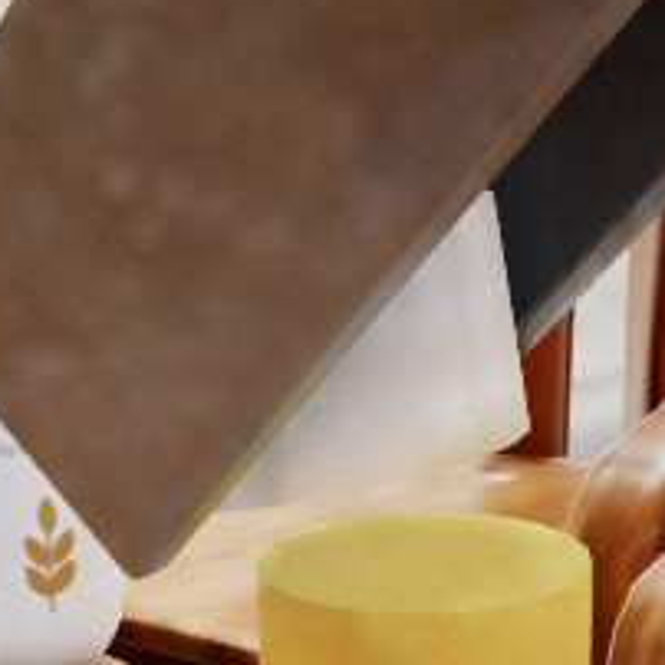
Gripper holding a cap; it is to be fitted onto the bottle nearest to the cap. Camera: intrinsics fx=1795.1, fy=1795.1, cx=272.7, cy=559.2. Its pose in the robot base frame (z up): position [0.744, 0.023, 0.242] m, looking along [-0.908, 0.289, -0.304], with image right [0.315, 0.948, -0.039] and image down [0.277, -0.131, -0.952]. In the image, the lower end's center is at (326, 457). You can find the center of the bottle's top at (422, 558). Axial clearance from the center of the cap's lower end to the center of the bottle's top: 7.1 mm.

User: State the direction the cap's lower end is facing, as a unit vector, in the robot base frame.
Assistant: [0.12, 0.11, -0.99]

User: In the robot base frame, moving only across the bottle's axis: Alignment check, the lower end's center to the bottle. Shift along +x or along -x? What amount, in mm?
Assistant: +x, 5.4 mm

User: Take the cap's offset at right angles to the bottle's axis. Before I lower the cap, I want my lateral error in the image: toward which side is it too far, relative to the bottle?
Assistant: The left.

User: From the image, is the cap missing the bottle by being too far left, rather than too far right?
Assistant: Yes

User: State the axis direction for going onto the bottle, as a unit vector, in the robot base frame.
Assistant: [0.00, 0.00, -1.00]

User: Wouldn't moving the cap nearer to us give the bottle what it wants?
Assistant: Yes

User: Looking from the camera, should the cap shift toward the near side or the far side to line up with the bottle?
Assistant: Near side

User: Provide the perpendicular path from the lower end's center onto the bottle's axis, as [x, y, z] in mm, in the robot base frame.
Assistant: [5.4, 5.5, 0.0]

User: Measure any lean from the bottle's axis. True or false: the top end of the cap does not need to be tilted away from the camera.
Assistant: True

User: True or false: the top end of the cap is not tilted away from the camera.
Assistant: False

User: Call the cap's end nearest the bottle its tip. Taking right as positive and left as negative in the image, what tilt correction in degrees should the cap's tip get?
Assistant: -9°
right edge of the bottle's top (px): (593, 554)
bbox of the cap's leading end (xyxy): [126, 409, 529, 513]
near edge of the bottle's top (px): (428, 614)
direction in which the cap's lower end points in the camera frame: [0.18, 0.96, 0.22]
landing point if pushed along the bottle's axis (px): (329, 548)
